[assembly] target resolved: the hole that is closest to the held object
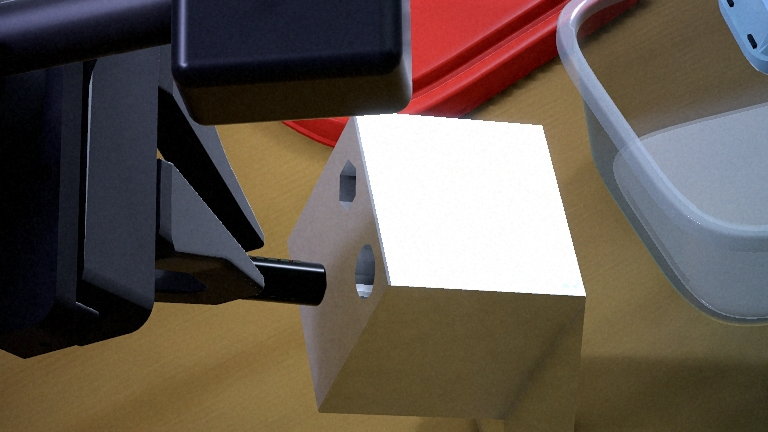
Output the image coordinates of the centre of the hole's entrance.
(365, 271)
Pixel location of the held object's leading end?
(324, 285)
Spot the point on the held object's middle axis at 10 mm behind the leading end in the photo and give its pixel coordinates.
(284, 281)
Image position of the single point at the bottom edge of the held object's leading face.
(322, 306)
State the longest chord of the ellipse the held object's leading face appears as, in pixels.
42
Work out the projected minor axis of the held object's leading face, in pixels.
14
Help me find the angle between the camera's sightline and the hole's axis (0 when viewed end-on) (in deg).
69
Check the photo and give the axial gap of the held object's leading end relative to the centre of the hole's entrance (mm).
9.9
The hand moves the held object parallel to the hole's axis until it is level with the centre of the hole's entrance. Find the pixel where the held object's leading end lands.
(364, 287)
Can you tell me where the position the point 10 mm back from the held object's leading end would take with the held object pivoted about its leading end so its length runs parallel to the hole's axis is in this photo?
(284, 283)
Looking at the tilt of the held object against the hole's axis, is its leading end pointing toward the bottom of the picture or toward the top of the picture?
down
